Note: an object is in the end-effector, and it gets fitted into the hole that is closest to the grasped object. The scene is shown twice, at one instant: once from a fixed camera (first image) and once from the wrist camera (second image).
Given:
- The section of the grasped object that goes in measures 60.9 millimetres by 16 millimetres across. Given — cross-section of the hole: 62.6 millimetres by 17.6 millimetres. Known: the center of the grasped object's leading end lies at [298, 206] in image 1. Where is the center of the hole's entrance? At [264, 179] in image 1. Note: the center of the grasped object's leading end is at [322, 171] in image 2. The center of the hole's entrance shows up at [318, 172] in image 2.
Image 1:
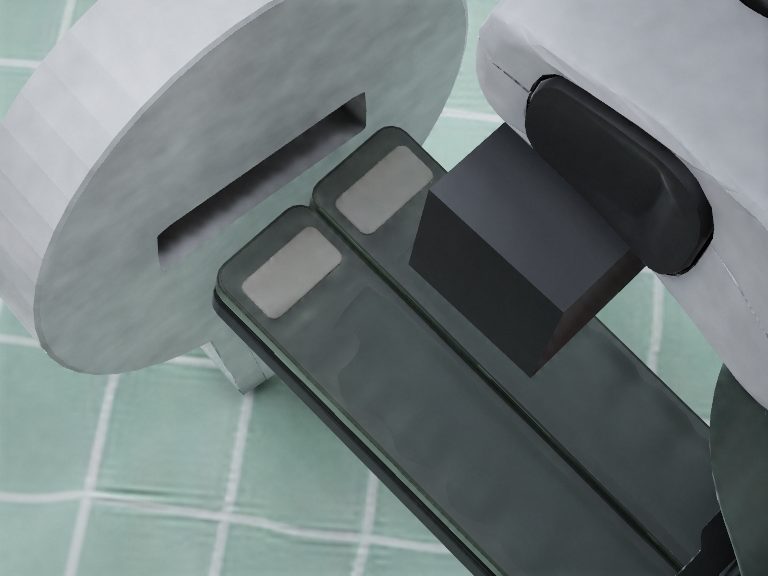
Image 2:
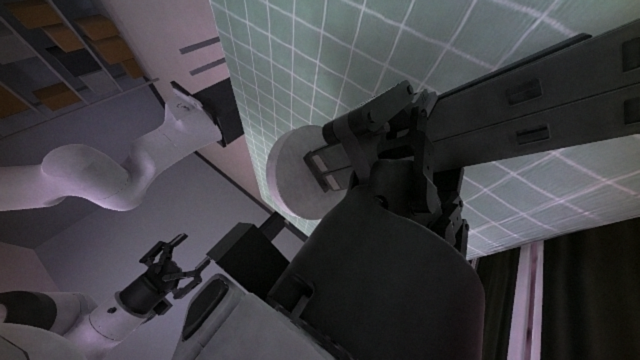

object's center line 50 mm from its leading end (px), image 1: [450, 357]
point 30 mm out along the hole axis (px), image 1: [346, 266]
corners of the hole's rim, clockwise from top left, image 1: [154, 236], [367, 87], [366, 128], [161, 272]
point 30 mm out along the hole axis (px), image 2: [333, 172]
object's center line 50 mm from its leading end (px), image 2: [353, 162]
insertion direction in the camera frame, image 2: [-0.64, -0.01, 0.77]
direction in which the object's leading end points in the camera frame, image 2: [-0.69, 0.18, 0.70]
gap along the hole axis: 10.5 mm
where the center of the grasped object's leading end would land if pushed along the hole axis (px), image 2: [317, 171]
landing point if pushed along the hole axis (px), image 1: [270, 176]
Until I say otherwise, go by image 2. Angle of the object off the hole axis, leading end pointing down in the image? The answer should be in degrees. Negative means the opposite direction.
11
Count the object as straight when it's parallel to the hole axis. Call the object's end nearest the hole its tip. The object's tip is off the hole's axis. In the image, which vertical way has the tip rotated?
Down
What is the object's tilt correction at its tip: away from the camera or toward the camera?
The tip needs 5° away from the camera.
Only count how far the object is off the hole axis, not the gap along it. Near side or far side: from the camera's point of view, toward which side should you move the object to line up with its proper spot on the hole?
Far side
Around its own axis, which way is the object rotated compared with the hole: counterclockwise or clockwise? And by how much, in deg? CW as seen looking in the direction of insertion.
clockwise, 1°
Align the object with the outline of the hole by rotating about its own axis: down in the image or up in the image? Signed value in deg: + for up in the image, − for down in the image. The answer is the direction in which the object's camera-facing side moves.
-1
